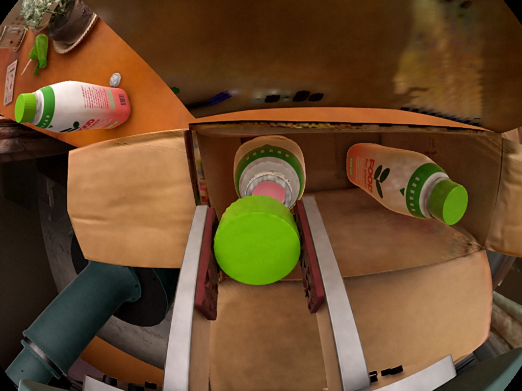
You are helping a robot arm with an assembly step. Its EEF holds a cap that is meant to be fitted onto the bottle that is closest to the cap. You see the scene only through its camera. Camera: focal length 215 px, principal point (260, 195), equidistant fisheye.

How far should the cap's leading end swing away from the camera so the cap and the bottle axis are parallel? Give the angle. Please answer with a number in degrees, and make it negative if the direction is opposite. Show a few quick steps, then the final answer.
If it were straight, the cap would be seen about 27° from end-on
It's seen about 27° from end-on
Its back end leans 27 - 27 = 0°
=> 0

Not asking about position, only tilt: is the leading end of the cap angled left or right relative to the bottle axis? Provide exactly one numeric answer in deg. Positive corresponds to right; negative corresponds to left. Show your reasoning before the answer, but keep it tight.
Leading end at (257, 231)
10 mm back along its center line: (257, 243)
If it were straight, that would be at (255, 243)
The difference has a component of 1.5 px right
At about 2.74 px/mm, that's 1.5 / 2.74 = 0.5 mm
Its back end leans asin(0.5 / 10) = 3° that way, so its leading end points left
=> -3

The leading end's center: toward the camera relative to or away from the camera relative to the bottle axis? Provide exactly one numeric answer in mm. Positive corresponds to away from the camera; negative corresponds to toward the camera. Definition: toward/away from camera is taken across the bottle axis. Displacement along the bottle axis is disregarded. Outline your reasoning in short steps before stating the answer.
Leading end at (257, 231), bottle at (268, 197)
Gap along the axis ≈ 33.0 mm
Pushed straight on, it lands at (261, 204)
Its miss has a component of 7.8 px away from the camera
Scale that way ≈ 1.73 px/mm
Offset = 7.8 / 1.73 = 4.5 mm
=> 4.5

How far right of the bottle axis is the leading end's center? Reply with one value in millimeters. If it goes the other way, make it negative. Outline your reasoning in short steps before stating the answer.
Leading end at (257, 231), bottle at (268, 197)
Gap along the axis ≈ 33.0 mm
Pushed straight on, it lands at (261, 204)
Its miss has a component of 6.6 px left
Scale that way ≈ 1.83 px/mm
Offset = 6.6 / 1.83 = 3.6 mm
=> -3.6
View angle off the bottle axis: 18 degrees
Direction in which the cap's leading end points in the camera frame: [-0.01, -0.29, 0.96]
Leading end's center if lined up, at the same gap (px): (267, 222)
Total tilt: 3 degrees
